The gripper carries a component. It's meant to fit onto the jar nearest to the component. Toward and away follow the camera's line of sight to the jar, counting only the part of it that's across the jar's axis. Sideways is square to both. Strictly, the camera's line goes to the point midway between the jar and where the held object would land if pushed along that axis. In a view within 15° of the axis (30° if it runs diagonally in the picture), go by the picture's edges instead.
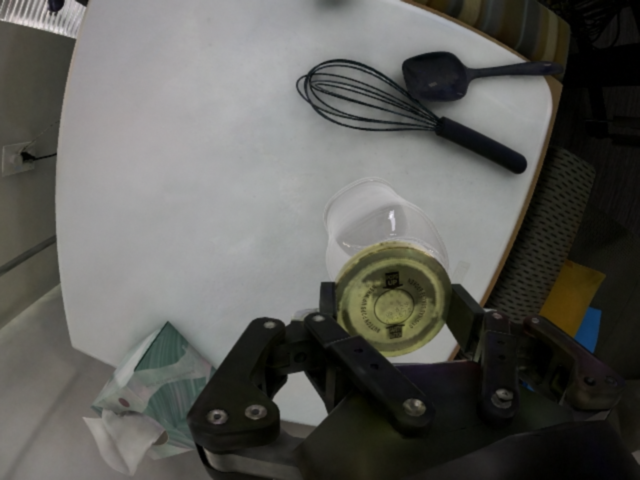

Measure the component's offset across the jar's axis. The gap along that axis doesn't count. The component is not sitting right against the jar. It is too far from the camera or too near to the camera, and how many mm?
Too near to the camera, by 6.0 mm.
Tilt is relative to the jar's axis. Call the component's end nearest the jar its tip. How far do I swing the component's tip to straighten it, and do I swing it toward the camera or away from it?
3.9°, toward the camera
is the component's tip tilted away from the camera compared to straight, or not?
yes
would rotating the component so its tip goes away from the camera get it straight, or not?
no
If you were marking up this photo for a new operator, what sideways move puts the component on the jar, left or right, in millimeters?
Right, 8.6 mm
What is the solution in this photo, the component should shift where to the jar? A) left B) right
B
